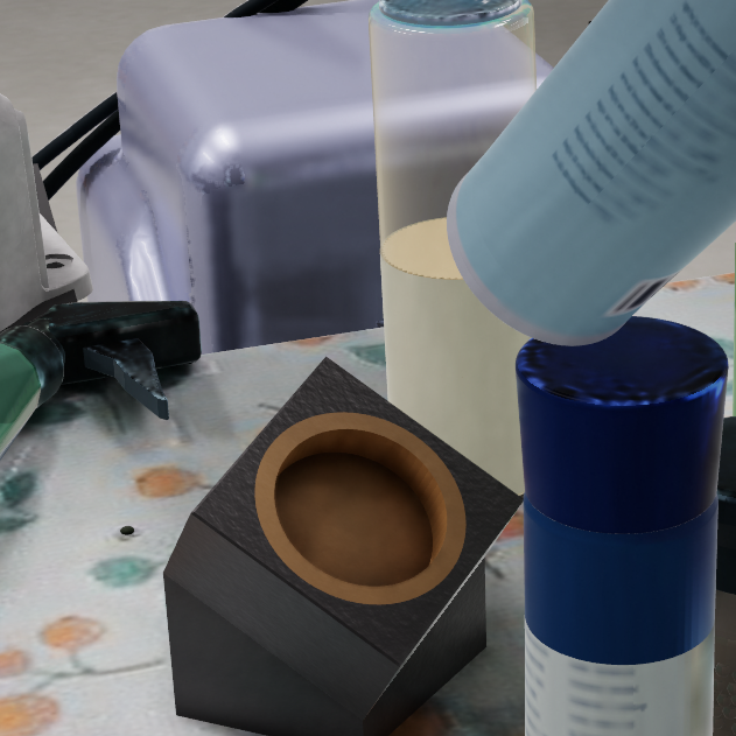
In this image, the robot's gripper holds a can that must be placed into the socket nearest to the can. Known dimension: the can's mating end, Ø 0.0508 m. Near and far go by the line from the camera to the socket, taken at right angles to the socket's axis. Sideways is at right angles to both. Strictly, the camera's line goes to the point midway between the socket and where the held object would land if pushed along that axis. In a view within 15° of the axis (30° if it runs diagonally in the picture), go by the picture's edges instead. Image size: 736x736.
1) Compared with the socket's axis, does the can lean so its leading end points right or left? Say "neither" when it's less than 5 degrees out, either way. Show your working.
Leading end at (543, 250)
50 mm back along its center line: (653, 133)
If it were straight, that would be at (624, 117)
The difference has a component of 33.8 px right
At about 4.63 px/mm, that's 33.8 / 4.63 = 7.3 mm
Its back end leans asin(7.3 / 50) = 8° that way, so its leading end points left
Answer: Left

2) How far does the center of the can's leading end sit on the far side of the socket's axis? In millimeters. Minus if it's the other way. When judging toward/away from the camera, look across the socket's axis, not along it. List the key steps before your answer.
Leading end at (543, 250), socket at (361, 506)
Gap along the axis ≈ 155.4 mm
Pushed straight in, it lands at (355, 562)
Its miss has a component of 51.1 px closer to the camera
Scale that way ≈ 2.87 px/mm
Offset = 51.1 / 2.87 = 17.8 mm
Answer: -17.8
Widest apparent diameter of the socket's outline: 180 px
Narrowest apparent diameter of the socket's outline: 148 px
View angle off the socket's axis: 34 degrees
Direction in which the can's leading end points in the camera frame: [-0.39, 0.44, 0.81]
